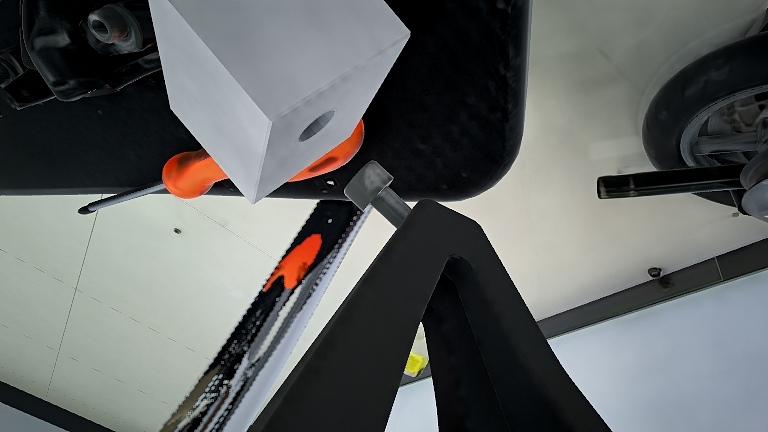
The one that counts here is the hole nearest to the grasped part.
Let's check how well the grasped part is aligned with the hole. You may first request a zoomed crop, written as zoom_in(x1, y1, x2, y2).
zoom_in(260, 80, 450, 270)
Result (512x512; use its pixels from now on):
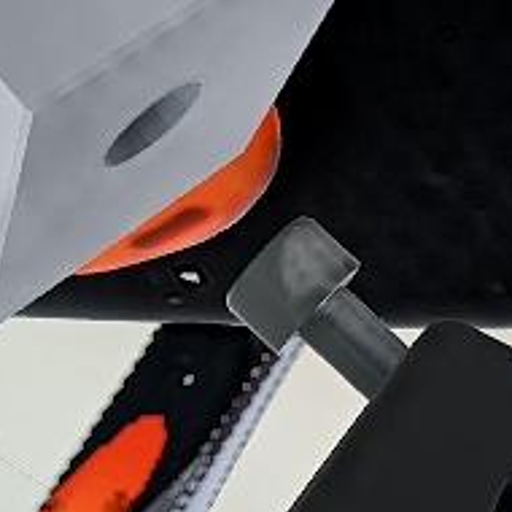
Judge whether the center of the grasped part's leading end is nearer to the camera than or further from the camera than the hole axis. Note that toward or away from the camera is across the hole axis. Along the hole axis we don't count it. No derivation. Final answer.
Nearer
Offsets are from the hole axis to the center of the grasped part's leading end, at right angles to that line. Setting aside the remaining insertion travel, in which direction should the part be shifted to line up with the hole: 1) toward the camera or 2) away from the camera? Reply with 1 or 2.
2
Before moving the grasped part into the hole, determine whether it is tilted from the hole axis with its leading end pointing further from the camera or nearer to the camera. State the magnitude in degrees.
1° further
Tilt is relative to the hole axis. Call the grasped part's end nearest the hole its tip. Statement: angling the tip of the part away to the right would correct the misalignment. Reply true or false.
true
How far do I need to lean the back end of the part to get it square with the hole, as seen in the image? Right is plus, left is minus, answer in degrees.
-7°
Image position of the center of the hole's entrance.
[152, 124]
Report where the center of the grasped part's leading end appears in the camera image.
[263, 258]
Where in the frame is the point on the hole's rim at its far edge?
[162, 136]
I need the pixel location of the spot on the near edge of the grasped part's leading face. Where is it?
[259, 252]
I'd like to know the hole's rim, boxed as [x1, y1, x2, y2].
[103, 81, 200, 166]
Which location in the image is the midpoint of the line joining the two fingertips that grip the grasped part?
[479, 410]
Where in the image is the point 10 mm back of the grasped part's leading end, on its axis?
[356, 343]
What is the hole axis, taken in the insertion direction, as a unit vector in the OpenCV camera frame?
[-0.65, -0.76, 0.00]
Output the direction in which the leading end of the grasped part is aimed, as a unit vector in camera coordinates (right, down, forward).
[-0.73, -0.68, 0.01]
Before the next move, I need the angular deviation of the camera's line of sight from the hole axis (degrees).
76
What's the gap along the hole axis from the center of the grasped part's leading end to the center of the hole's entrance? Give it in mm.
14 mm
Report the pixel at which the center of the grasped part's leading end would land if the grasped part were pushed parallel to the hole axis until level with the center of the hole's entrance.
[146, 119]
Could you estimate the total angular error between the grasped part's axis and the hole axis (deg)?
7
